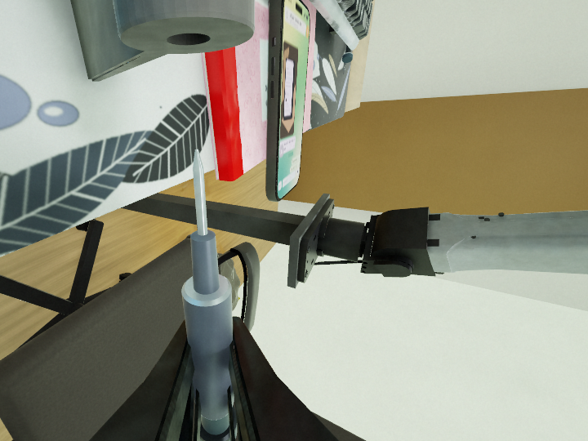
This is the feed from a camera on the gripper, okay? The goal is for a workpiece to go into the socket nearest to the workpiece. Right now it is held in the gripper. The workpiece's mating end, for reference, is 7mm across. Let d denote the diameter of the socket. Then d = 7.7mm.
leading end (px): [196, 149]
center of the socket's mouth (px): [188, 39]
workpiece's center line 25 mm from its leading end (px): [204, 250]
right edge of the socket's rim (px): [210, 38]
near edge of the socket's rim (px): [187, 33]
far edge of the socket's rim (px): [188, 45]
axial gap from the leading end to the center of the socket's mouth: 19 mm
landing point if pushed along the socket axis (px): [187, 42]
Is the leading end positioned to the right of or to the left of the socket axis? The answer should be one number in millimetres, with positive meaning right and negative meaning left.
0
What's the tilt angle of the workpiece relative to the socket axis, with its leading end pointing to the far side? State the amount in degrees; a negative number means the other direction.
-1.9
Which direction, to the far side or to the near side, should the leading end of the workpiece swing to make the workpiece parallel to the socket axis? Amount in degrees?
1.9° to the far side
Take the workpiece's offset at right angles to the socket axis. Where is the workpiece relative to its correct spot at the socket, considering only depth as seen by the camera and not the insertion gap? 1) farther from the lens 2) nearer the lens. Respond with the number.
1
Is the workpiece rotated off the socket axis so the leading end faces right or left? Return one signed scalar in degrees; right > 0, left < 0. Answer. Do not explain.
0.9
